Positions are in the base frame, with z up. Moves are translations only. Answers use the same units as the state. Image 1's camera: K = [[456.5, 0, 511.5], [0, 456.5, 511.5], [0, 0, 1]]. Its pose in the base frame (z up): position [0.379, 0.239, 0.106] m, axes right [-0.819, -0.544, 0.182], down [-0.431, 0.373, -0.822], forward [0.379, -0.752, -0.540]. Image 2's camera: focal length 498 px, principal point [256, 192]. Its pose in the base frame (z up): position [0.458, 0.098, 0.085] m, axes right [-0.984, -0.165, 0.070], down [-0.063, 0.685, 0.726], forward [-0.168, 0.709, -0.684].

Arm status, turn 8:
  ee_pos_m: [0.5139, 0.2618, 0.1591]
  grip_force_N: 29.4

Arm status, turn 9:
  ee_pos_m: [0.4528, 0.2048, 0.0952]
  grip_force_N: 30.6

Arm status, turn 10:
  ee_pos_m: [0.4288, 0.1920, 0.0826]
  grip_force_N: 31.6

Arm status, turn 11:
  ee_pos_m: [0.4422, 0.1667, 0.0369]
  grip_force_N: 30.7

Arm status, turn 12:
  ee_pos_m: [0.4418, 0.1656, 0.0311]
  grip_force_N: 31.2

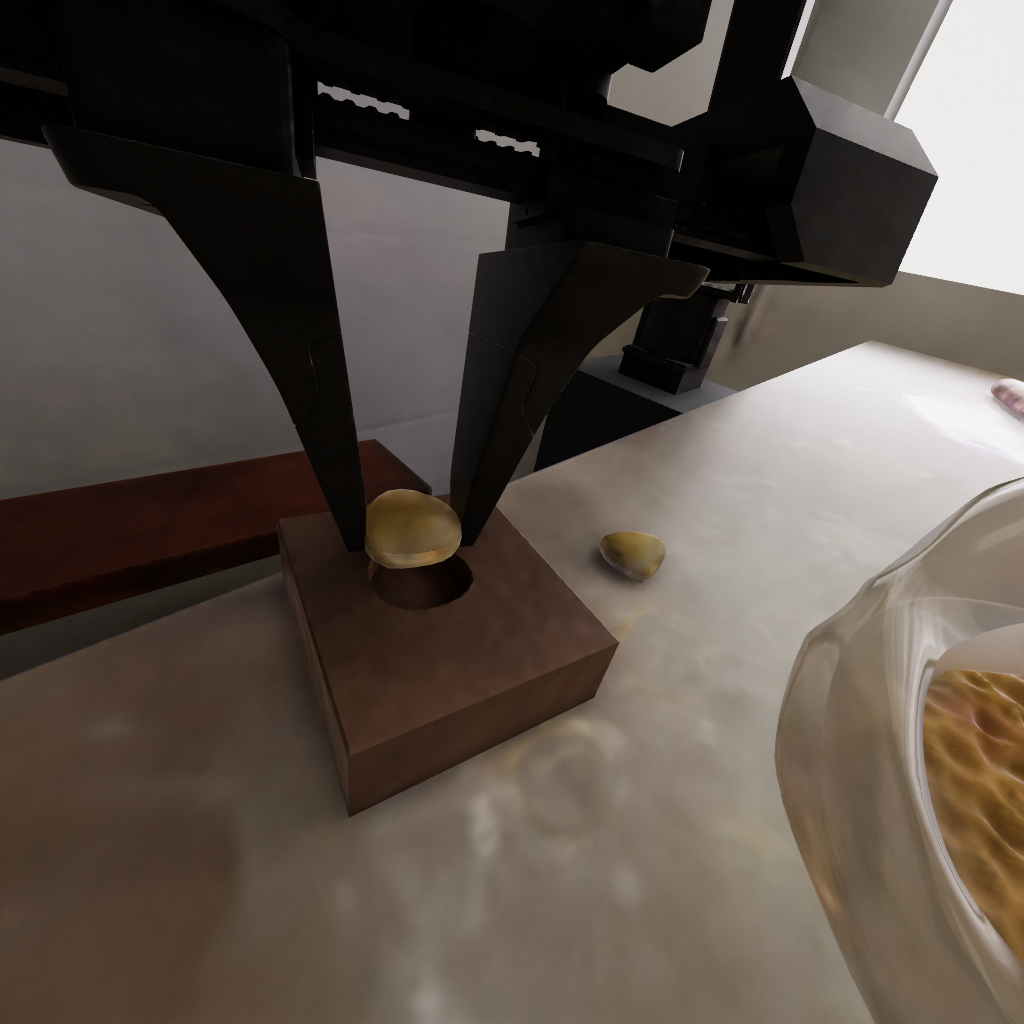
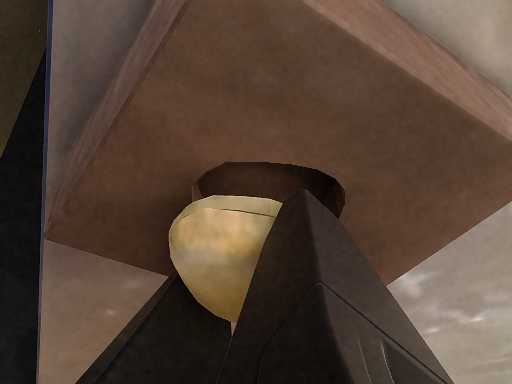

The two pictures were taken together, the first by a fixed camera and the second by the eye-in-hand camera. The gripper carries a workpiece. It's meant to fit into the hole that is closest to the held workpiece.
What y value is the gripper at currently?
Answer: 0.1656 m
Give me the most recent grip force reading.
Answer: 31.2 N
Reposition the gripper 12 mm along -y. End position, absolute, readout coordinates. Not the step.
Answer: [0.4418, 0.1536, 0.0311]
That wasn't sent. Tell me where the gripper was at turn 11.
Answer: [0.4422, 0.1667, 0.0369]
